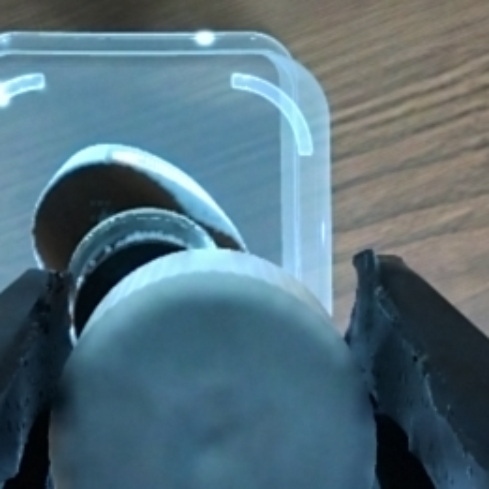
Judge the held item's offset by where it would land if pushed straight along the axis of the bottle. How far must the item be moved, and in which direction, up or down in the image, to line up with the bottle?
5 mm down
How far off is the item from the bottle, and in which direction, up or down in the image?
5 mm up
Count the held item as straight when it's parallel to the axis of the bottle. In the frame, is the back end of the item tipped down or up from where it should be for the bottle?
up
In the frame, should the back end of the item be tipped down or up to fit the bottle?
down
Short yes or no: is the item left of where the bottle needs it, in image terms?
No
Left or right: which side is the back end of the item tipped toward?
Left
